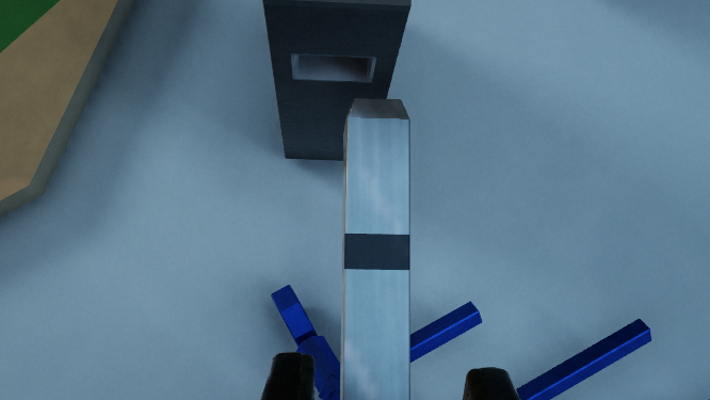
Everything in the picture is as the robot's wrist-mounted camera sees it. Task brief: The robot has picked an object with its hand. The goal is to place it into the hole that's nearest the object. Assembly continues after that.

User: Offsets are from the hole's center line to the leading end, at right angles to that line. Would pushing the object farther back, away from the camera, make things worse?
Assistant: Yes
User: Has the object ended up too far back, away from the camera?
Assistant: Yes
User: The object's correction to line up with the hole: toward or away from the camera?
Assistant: Toward
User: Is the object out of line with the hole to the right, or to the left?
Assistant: right
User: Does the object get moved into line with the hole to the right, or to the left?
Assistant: left
